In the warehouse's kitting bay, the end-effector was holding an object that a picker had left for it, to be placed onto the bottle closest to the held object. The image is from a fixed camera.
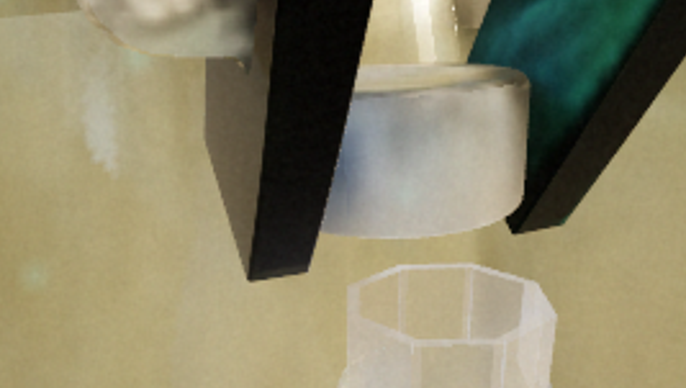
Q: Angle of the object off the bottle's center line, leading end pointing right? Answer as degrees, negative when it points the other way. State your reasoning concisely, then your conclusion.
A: Leading end at (394, 203)
10 mm back along its center line: (394, 113)
If it were straight, that would be at (395, 113)
The difference has a component of 1.2 px left
At about 9.21 px/mm, that's 1.2 / 9.21 = 0.1 mm
Its back end leans asin(0.1 / 10) = 1° that way, so its leading end points right
So: 1

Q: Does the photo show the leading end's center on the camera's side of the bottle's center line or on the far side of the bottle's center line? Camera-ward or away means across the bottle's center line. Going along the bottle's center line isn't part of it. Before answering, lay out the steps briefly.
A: Leading end at (394, 203), bottle at (446, 299)
Gap along the axis ≈ 8.4 mm
Pushed straight on, it lands at (394, 271)
Its miss has a component of 27.3 px away from the camera
Scale that way ≈ 3.36 px/mm
Offset = 27.3 / 3.36 = 8.1 mm
So: Far side

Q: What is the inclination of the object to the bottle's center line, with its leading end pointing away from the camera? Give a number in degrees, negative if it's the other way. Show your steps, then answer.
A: If it were straight, the object would be seen about 74° from end-on
It's seen about 74° from end-on
Its back end leans 74 - 74 = 0°
So: 0

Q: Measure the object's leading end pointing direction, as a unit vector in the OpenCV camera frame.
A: [0.05, 0.90, 0.43]

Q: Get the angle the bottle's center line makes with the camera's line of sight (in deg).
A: 66

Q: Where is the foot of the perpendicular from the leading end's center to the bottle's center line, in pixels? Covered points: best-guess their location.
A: (449, 225)
